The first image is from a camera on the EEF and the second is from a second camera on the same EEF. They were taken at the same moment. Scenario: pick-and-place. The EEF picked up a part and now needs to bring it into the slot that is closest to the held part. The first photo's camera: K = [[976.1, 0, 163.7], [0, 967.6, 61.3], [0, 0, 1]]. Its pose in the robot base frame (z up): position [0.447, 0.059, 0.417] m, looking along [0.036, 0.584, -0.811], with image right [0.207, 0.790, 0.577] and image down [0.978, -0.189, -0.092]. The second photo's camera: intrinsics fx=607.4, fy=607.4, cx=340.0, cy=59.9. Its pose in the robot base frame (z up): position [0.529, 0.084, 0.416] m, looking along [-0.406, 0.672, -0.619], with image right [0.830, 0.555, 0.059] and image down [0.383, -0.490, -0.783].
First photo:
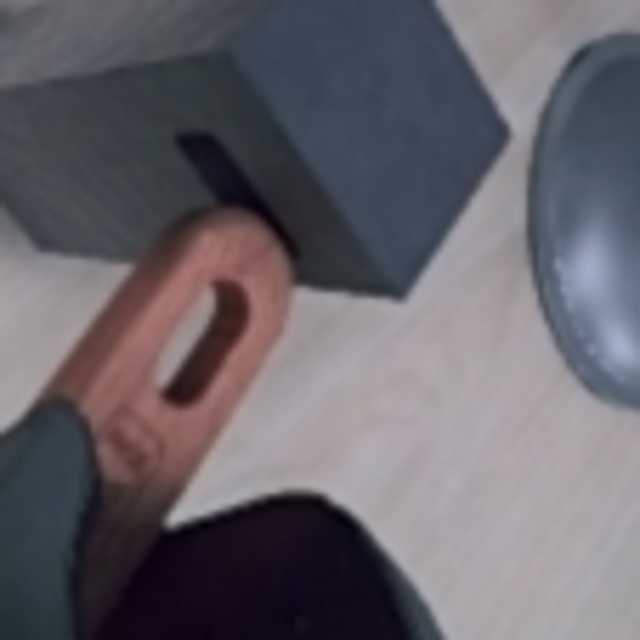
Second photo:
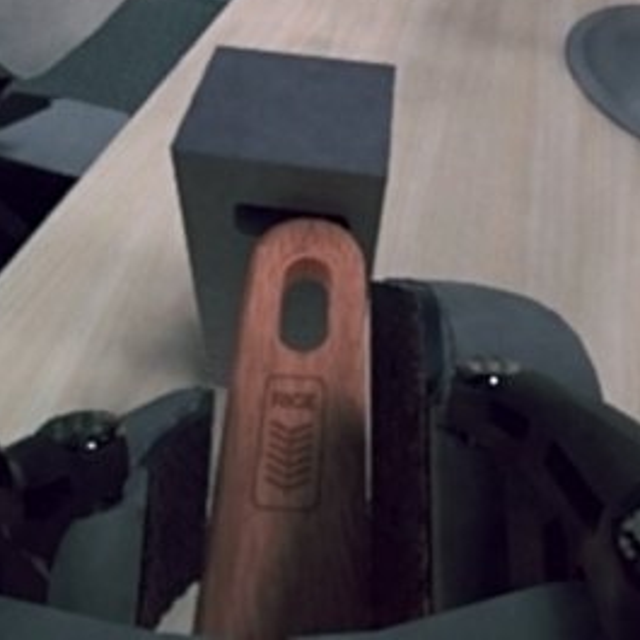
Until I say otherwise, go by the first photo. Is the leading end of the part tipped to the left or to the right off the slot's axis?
left
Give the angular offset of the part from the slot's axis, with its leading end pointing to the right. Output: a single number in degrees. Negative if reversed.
-4
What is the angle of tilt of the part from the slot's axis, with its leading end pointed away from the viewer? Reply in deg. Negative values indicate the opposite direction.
-4
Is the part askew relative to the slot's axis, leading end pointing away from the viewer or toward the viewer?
toward
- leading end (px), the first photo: (258, 228)
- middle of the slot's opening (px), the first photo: (236, 197)
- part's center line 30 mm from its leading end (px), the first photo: (147, 387)
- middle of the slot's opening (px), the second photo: (290, 225)
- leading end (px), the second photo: (310, 227)
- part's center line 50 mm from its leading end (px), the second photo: (291, 483)
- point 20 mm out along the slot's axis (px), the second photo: (274, 304)
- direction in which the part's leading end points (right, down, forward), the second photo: [0.02, -0.64, 0.77]
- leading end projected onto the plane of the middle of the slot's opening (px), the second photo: (311, 220)
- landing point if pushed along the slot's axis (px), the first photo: (264, 219)
